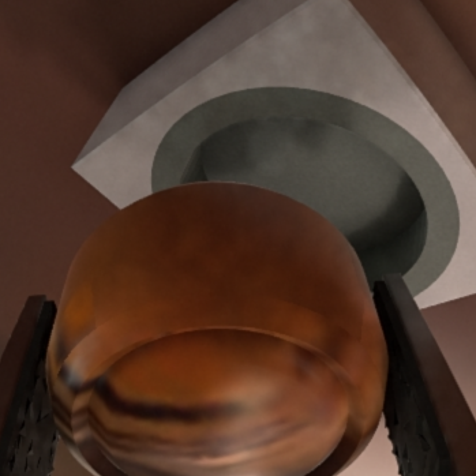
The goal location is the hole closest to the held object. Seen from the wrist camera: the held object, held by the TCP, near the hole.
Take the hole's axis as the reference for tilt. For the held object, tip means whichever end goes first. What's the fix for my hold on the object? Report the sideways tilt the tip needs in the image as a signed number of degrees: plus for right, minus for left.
14°
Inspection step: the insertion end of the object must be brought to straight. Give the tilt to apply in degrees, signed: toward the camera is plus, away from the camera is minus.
18°
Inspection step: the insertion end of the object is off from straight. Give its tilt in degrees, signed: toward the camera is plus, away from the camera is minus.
-18°
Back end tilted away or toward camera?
toward
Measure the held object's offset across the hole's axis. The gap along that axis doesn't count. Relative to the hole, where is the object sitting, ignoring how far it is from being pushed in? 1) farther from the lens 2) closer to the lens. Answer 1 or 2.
2
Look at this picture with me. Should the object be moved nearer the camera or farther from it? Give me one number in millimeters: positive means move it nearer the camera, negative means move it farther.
-5.9 mm
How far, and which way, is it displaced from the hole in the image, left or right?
13.7 mm left
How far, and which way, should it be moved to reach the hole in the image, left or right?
13.7 mm right
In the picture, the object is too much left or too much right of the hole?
Too much left
